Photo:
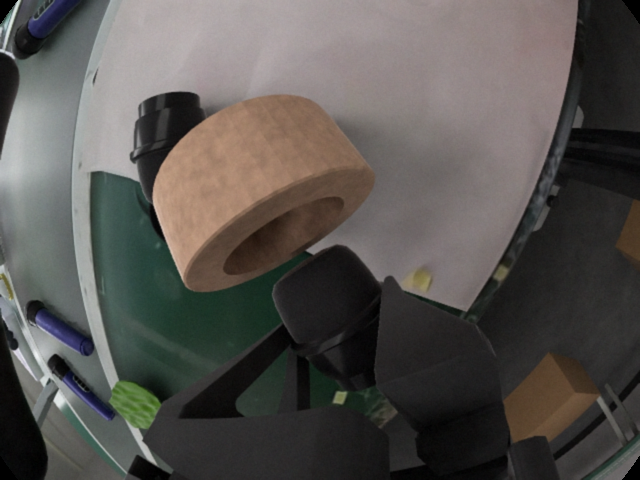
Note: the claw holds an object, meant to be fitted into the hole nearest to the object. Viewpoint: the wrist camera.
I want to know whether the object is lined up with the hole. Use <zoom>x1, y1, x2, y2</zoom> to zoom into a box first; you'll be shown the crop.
<zoom>130, 140, 470, 480</zoom>
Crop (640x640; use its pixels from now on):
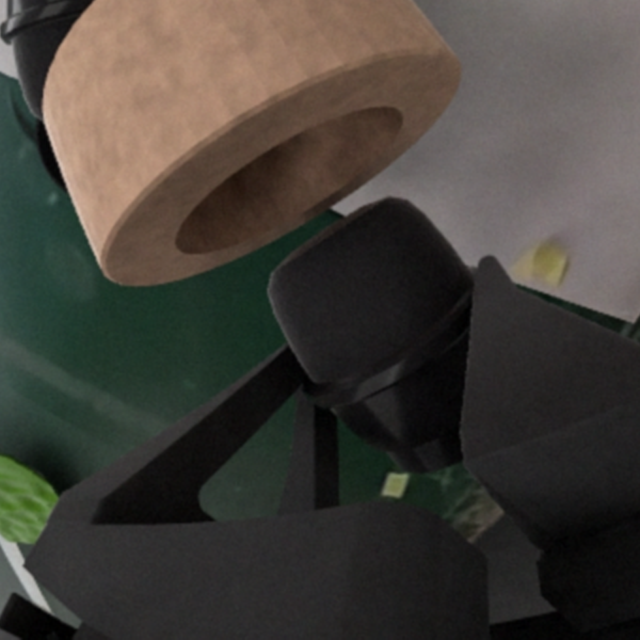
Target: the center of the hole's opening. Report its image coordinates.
[293, 187]
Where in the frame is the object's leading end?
[325, 227]
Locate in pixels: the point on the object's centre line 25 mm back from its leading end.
[384, 315]
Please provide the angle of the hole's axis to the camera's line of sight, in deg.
75°
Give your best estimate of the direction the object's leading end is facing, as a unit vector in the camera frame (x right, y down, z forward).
[-0.55, -0.83, 0.04]
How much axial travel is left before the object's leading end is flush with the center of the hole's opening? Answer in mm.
6.7 mm
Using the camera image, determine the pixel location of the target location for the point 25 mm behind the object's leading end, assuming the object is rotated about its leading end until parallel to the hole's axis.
[382, 319]
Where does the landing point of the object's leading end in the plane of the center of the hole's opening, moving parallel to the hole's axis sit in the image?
[311, 203]
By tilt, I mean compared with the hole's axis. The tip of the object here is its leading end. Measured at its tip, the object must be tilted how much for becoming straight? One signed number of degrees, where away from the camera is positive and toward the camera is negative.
+9°
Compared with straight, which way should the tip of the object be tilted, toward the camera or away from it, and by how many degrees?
Away from the camera, 9°
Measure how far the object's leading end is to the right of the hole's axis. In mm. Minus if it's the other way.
1.4
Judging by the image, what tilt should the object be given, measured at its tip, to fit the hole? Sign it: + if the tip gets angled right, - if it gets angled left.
2°
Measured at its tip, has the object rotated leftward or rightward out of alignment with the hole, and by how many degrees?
Leftward, 2°
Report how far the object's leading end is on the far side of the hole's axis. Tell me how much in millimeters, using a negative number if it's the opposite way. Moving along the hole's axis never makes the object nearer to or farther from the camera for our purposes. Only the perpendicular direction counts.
21.3
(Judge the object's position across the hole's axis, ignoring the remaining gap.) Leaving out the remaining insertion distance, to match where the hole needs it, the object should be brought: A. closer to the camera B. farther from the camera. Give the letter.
A
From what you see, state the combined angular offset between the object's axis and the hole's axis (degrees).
9°
